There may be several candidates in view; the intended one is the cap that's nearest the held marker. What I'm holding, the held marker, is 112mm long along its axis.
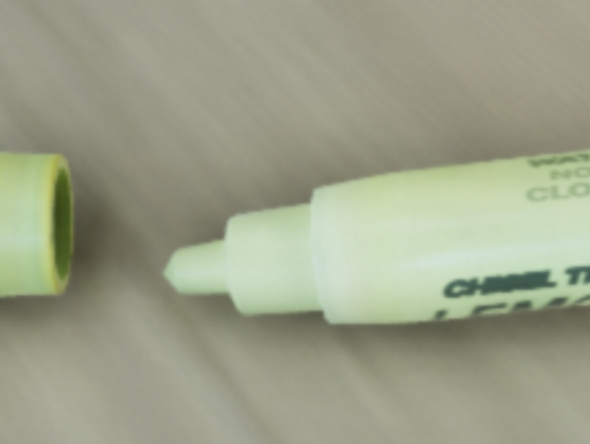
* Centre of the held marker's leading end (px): (162, 273)
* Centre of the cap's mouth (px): (62, 224)
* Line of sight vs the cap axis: 81°
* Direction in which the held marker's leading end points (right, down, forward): [-0.99, 0.11, 0.03]
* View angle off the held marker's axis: 73°
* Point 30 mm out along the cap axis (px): (330, 222)
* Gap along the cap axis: 10.7 mm
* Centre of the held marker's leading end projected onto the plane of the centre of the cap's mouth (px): (68, 274)
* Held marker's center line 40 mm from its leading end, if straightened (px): (497, 269)
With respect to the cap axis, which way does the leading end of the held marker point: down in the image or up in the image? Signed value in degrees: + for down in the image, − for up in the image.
+6
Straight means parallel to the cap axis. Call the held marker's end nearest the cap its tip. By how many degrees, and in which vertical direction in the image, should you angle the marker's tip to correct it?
6° up
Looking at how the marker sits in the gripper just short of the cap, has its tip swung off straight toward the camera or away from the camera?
Its tip has swung 12° away from the camera.
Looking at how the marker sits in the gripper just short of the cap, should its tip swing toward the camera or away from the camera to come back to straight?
Its tip should swing 12° toward the camera.
